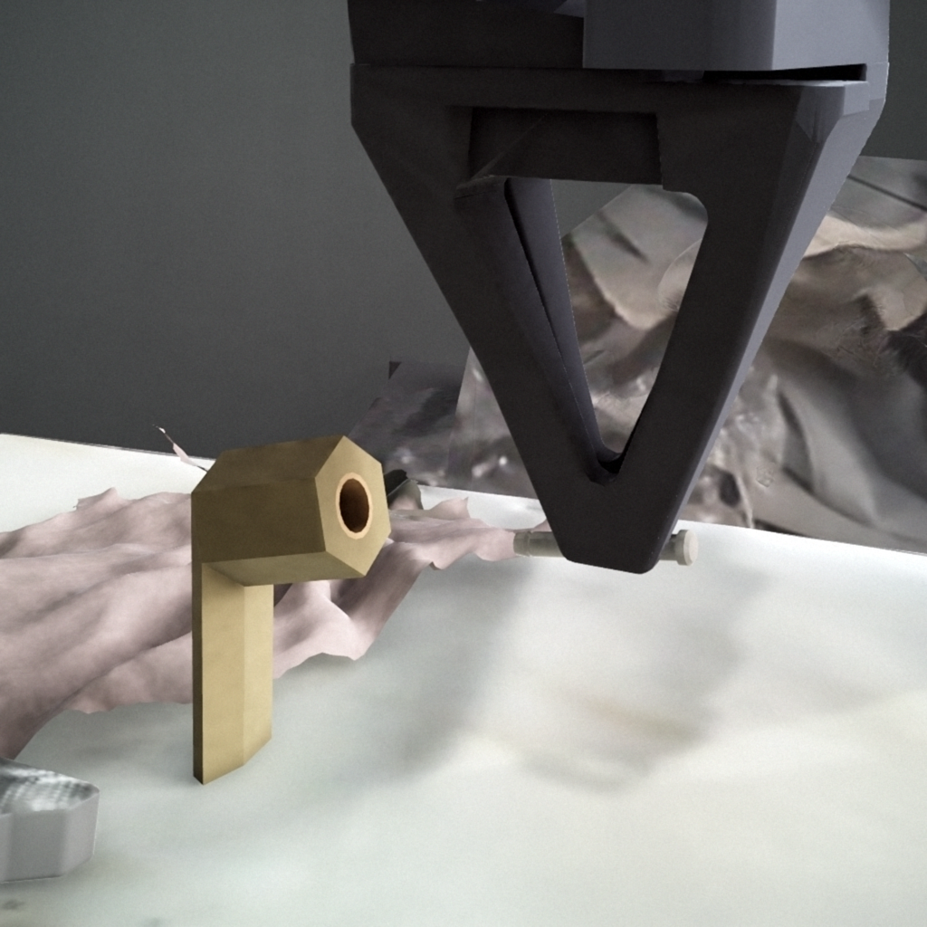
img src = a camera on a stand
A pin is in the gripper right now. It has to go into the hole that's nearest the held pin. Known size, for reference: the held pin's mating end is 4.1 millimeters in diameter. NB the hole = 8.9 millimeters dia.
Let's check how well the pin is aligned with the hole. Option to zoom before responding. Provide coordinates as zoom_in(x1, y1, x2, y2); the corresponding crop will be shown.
zoom_in(250, 400, 600, 750)
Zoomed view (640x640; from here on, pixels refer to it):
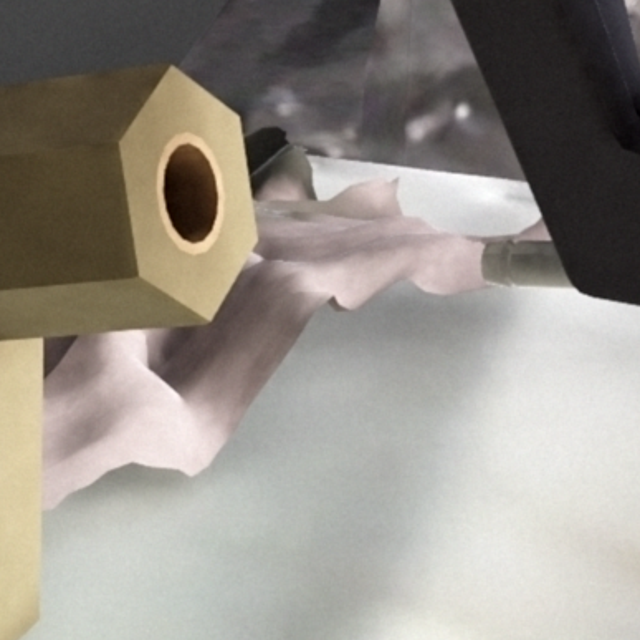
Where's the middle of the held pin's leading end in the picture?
(489, 263)
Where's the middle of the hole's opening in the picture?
(191, 193)
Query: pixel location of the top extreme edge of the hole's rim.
(186, 142)
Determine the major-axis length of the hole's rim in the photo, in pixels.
100 px
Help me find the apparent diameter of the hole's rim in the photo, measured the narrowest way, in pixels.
54 px
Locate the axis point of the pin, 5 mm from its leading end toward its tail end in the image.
(541, 264)
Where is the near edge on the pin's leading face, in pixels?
(479, 264)
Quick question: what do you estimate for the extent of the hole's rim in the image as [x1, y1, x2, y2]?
[163, 143, 218, 243]
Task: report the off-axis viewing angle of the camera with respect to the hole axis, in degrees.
57°
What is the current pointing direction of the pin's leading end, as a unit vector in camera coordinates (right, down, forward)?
[-0.88, 0.01, 0.47]
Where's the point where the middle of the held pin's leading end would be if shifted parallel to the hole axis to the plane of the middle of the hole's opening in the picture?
(254, 284)
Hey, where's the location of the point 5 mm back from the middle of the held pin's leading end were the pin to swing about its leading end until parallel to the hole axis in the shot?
(540, 258)
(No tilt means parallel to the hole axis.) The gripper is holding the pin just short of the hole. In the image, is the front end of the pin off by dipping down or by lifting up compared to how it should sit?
up
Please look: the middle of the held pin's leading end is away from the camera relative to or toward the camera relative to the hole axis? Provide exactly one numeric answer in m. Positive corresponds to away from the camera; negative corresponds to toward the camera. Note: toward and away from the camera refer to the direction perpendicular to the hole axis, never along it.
+0.0092
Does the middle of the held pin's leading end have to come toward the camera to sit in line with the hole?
Yes
